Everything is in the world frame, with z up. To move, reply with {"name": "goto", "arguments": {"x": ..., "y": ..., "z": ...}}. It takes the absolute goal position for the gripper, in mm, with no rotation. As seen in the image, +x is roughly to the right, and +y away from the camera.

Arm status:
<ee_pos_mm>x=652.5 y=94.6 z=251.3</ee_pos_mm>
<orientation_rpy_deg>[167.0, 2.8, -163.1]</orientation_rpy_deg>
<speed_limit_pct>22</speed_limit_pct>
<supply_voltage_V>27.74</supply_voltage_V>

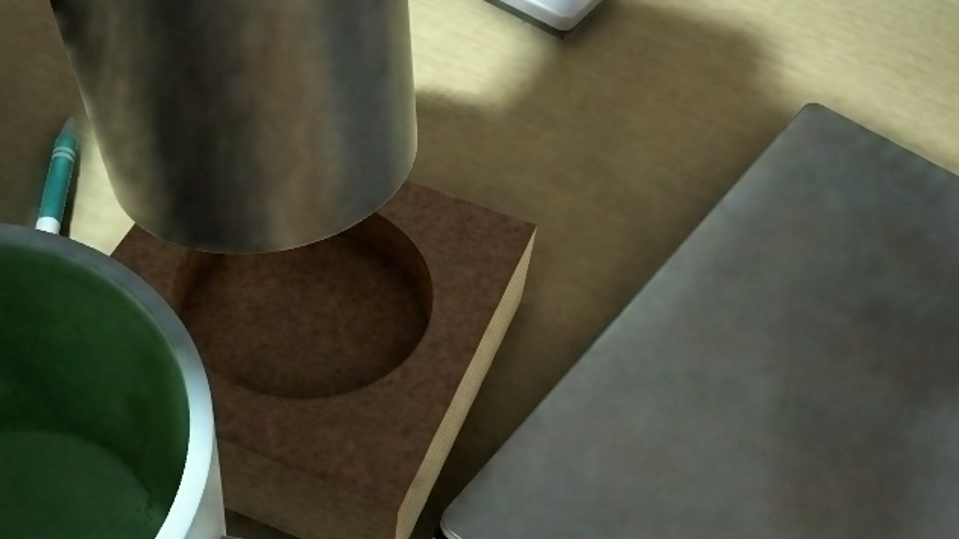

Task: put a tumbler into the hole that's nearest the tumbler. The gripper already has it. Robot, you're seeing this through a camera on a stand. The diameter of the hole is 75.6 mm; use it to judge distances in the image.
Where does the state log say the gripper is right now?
x=652.5 y=94.6 z=251.3
